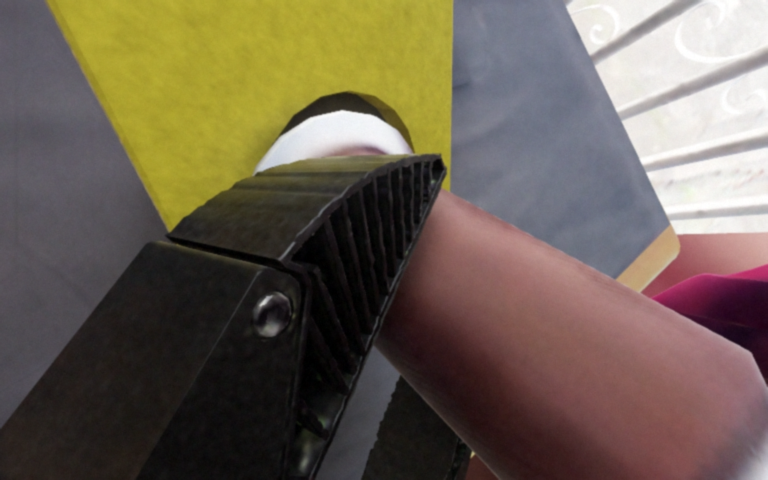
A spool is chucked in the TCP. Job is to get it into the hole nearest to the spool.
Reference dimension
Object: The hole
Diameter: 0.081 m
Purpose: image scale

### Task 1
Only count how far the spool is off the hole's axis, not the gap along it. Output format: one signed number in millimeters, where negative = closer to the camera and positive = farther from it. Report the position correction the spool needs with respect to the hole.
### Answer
7
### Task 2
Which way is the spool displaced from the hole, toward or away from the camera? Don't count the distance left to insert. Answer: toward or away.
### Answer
toward
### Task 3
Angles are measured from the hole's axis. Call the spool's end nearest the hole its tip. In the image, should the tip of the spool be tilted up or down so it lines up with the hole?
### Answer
down
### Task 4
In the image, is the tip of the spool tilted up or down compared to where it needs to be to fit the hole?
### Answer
up
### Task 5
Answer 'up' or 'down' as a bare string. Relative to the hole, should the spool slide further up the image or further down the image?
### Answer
up
